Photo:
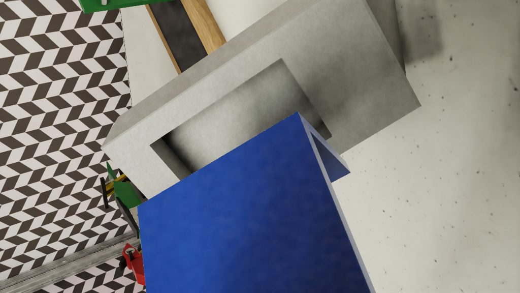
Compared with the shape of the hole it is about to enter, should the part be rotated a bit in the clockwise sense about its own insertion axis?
Yes
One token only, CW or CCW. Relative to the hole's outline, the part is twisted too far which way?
CCW
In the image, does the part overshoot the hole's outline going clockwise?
No.
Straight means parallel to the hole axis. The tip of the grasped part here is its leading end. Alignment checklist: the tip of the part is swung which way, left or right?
left
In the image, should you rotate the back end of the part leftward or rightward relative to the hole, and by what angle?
Leftward, 10°
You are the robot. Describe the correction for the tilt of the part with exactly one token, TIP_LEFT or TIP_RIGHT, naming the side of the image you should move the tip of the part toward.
TIP_RIGHT
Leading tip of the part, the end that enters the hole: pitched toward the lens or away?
Toward the lens
